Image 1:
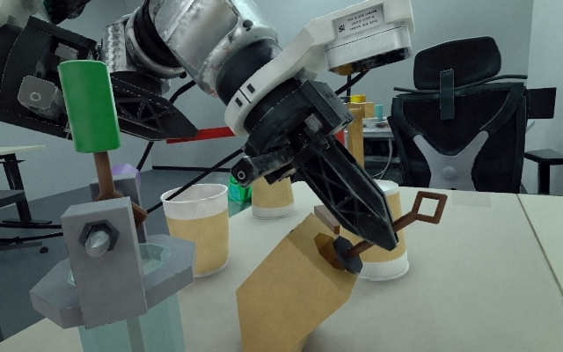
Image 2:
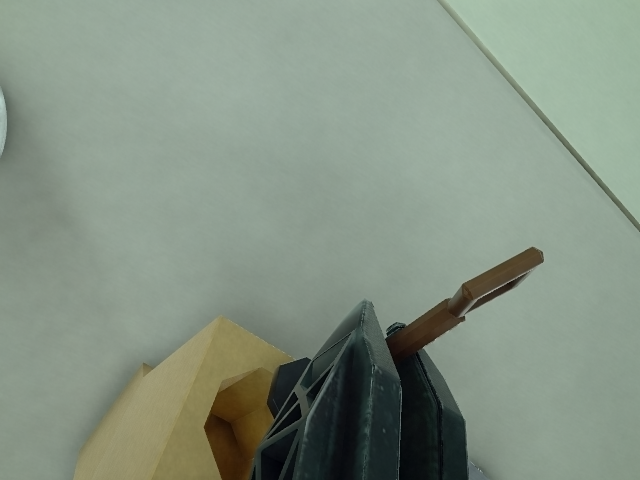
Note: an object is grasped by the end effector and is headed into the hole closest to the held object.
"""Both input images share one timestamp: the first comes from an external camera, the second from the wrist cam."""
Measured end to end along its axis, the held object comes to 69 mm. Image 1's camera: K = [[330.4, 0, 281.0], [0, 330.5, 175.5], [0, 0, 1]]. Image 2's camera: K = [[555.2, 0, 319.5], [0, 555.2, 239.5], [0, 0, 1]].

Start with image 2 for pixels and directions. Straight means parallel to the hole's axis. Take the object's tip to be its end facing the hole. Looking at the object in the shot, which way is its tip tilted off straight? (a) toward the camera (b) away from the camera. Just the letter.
a

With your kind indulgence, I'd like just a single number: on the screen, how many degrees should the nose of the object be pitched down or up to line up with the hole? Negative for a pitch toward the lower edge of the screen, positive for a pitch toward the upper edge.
+7°

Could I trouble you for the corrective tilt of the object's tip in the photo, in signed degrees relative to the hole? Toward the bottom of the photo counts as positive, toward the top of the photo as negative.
-7°

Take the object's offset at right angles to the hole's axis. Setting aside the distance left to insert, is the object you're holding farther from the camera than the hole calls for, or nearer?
Farther
